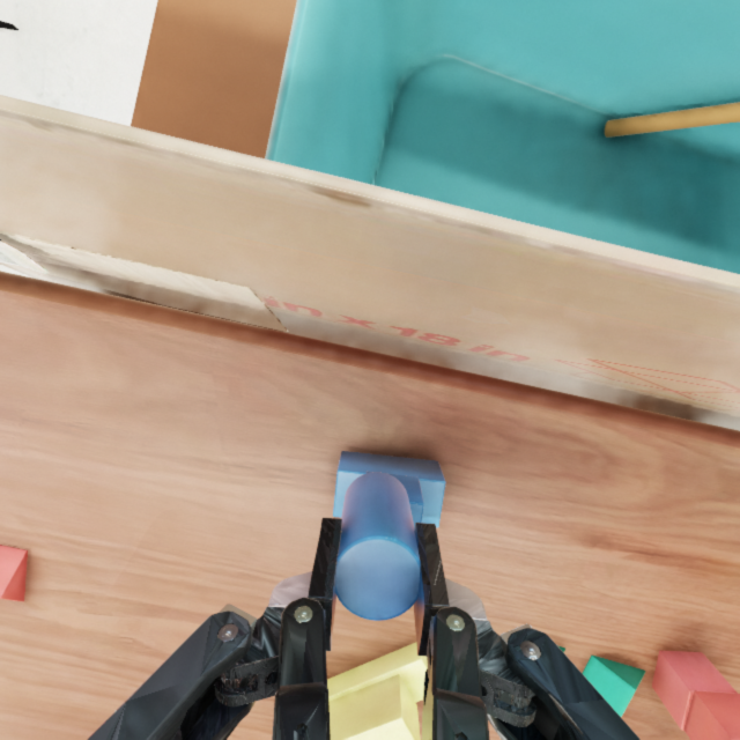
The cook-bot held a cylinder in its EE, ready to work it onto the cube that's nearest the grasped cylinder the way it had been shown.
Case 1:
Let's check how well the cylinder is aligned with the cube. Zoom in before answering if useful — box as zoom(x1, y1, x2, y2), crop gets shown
zoom(250, 340, 540, 630)
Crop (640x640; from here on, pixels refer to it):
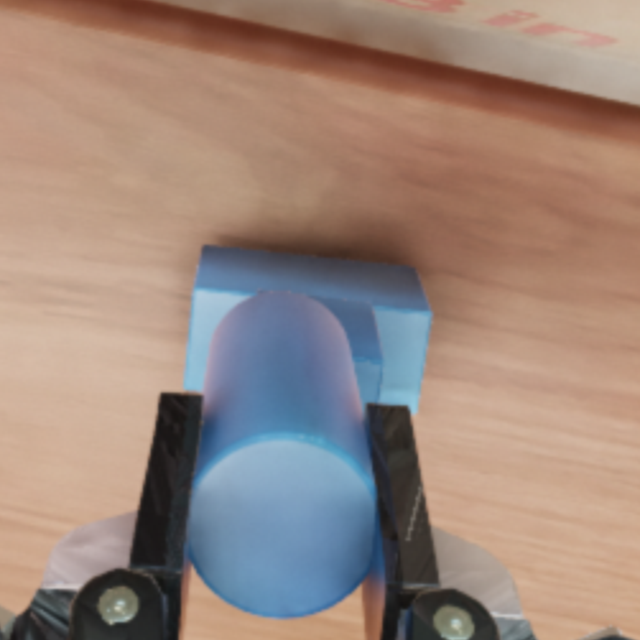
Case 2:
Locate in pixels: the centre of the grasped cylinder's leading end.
(279, 357)
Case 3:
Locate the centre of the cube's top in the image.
(311, 415)
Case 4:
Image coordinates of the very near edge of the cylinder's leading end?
(276, 289)
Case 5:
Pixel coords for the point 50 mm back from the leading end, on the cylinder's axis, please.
(282, 488)
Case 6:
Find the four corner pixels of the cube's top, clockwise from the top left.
(253, 344), (386, 360), (366, 484), (237, 468)
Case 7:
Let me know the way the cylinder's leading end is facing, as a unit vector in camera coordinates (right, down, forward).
[0.01, -0.11, 0.99]
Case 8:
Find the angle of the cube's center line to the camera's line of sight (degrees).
32°
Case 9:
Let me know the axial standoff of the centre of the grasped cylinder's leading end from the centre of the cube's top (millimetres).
5.4 mm
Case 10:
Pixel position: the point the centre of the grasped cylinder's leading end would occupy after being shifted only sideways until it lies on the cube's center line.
(311, 429)
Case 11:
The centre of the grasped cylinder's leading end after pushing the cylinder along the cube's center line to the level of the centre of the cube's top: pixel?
(279, 345)
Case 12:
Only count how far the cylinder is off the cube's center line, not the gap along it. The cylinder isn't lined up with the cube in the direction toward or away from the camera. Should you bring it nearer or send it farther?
Farther
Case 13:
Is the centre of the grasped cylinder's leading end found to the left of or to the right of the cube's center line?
Left
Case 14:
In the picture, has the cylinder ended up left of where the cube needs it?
Yes
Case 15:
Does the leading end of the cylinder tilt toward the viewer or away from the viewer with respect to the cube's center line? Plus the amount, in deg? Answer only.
Away, 5°
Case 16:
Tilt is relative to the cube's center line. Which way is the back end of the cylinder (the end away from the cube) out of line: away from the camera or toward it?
Toward it
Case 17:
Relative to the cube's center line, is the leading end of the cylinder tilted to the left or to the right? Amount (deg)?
Left, 1°
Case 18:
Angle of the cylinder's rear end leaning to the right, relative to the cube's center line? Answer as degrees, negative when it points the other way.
1
